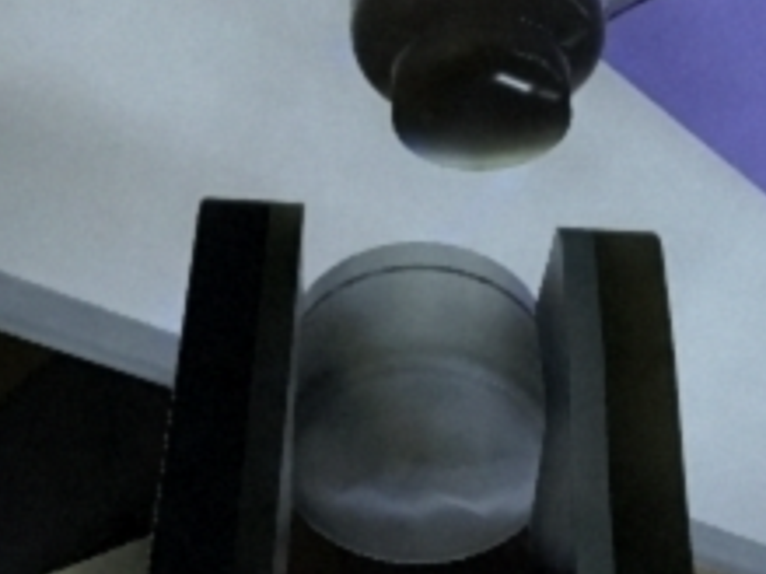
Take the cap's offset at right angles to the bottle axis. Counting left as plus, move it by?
-5.8 mm
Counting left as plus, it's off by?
5.8 mm
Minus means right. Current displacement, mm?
5.8 mm
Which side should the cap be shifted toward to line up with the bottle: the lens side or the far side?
the lens side
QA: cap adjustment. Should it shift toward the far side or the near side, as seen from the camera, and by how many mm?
Near side, 4.8 mm
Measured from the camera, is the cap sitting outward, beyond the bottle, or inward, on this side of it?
Outward
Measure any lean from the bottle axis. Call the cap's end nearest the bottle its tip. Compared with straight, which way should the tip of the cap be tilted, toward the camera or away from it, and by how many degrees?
Toward the camera, 21°
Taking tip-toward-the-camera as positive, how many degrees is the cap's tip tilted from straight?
-21 degrees
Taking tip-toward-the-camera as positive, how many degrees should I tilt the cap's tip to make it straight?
21 degrees
